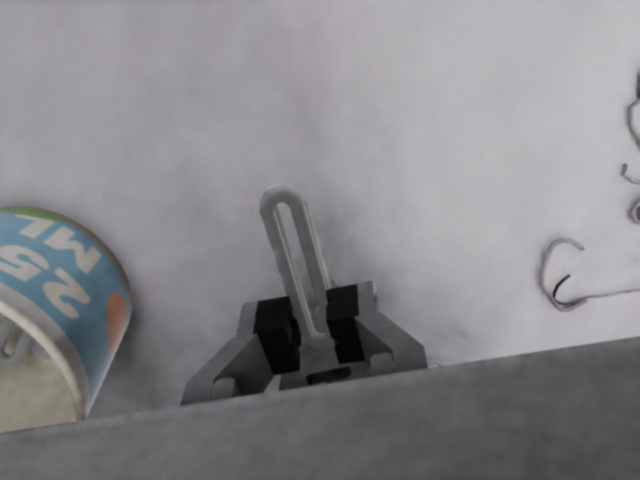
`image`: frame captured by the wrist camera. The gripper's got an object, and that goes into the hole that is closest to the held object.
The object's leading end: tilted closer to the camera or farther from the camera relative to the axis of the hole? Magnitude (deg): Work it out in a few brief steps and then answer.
If it were straight, the object would be seen about 55° from end-on
It's seen about 50° from end-on
Its rear end leans 55 - 50 = 5° closer to the camera, so its leading end points farther from the camera
=> farther, 5°

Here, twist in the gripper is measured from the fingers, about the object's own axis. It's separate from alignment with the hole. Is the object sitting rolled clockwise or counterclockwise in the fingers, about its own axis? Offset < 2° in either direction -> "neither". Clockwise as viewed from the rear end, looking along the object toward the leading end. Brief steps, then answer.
Across its leading end, its midline runs from (313, 347) to (336, 346)
Square in the fingers, that would run from (312, 348) to (336, 344)
So it's rolled about 10° clockwise
=> clockwise

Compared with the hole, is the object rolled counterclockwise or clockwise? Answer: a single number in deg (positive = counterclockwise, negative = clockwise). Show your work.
Across its leading end, its midline runs from (313, 347) to (336, 346)
Matched to the hole, that would run from (312, 348) to (336, 344)
So it's rolled about 10° clockwise
=> -10

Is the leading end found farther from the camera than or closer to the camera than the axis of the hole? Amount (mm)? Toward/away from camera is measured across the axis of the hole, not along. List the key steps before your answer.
Leading end at (324, 346), hole at (328, 375)
Gap along the axis ≈ 7.9 mm
Pushed straight in, it lands at (331, 365)
Its miss has a component of 8.6 px farther from the camera
Scale that way ≈ 1.86 px/mm
Offset = 8.6 / 1.86 = 4.6 mm
=> farther, 4.6 mm

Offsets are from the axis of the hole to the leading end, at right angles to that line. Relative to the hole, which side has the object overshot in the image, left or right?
Right

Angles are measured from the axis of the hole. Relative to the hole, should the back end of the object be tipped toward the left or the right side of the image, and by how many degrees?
Toward the left side, 3 degrees

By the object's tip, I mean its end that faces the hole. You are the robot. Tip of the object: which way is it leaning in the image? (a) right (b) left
b

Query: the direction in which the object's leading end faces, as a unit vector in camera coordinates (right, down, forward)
[0.22, 0.84, 0.49]

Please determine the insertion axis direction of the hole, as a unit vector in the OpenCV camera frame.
[0.29, 0.86, 0.41]

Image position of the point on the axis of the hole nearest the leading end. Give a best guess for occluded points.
(321, 357)

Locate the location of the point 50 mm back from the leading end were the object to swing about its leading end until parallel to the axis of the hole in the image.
(275, 213)
